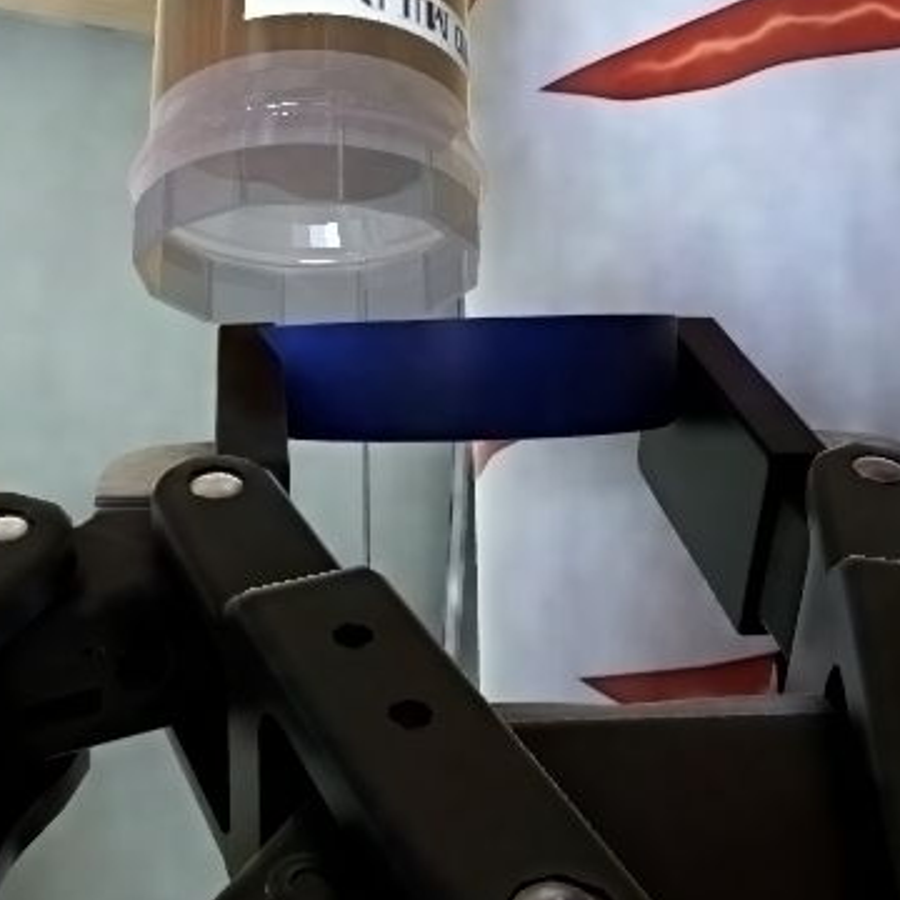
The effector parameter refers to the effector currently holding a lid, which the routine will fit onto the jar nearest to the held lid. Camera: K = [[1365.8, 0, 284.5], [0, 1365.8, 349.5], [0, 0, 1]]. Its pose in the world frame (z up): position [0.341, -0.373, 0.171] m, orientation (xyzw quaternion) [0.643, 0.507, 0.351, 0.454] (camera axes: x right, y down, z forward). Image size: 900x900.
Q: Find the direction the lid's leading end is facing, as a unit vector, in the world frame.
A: [-0.34, 0.04, -0.94]
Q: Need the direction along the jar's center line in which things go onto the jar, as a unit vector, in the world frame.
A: [0.00, 0.00, -1.00]
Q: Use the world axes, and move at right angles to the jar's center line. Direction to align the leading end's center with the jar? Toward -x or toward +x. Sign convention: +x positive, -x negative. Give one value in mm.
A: 1.7
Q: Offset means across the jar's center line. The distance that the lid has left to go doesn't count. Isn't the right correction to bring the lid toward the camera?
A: No
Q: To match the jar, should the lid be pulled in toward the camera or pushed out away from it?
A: Pushed out
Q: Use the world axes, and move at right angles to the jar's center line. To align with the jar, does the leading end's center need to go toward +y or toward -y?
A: -y
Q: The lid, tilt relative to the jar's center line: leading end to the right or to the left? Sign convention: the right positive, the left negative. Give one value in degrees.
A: -1
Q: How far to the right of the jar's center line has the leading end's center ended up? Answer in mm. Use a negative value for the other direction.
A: 19.1
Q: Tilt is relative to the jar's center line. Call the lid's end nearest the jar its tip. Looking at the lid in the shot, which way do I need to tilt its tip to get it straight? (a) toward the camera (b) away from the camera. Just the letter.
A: b
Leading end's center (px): (461, 321)
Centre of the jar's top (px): (307, 274)
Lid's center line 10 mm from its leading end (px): (464, 403)
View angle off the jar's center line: 67 deg
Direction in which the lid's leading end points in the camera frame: [-0.03, -1.00, 0.00]
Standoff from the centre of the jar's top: 8.7 mm
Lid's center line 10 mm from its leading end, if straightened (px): (464, 399)
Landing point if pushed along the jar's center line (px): (459, 255)
